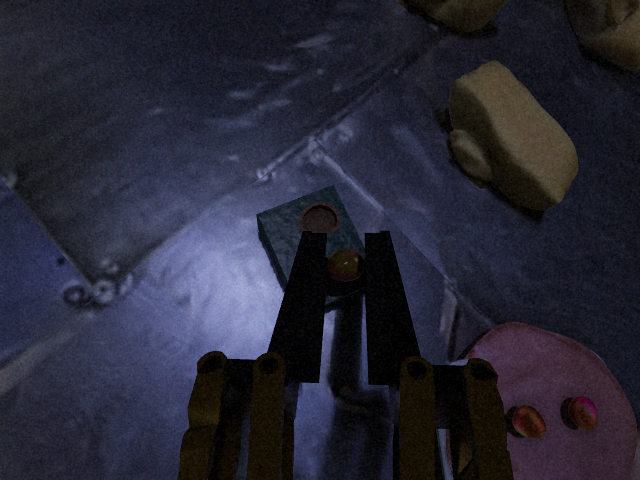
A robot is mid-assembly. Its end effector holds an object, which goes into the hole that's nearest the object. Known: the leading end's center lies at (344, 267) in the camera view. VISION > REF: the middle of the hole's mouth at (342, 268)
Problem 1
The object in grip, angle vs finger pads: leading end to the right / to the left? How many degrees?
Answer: 15 degrees left
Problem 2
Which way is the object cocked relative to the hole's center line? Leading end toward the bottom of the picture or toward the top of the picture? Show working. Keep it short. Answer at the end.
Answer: Leading end at (344, 267)
10 mm back along its center line: (349, 261)
If it were straight, that would be at (348, 263)
The difference has a component of 2.1 px toward the top of the picture
At about 1.99 px/mm, that's 2.1 / 1.99 = 1.1 mm
Its back end leans asin(1.1 / 10) = 6° that way, so its leading end points toward the bottom of the picture
=> Down
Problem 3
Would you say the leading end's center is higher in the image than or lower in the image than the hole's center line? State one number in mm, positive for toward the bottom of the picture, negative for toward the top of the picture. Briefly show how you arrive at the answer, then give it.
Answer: Leading end at (344, 267), hole at (342, 268)
Gap along the axis ≈ 25.6 mm
Pushed straight in, it lands at (335, 275)
Its miss has a component of 7.4 px toward the bottom of the picture
Scale that way ≈ 1.67 px/mm
Offset = 7.4 / 1.67 = 4.4 mm
=> 4.4
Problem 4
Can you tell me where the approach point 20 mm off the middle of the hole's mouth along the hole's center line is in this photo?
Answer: (350, 261)
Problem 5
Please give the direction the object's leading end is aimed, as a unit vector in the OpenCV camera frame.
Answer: [-0.18, 0.36, 0.91]
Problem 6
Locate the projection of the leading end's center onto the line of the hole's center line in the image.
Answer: (352, 259)
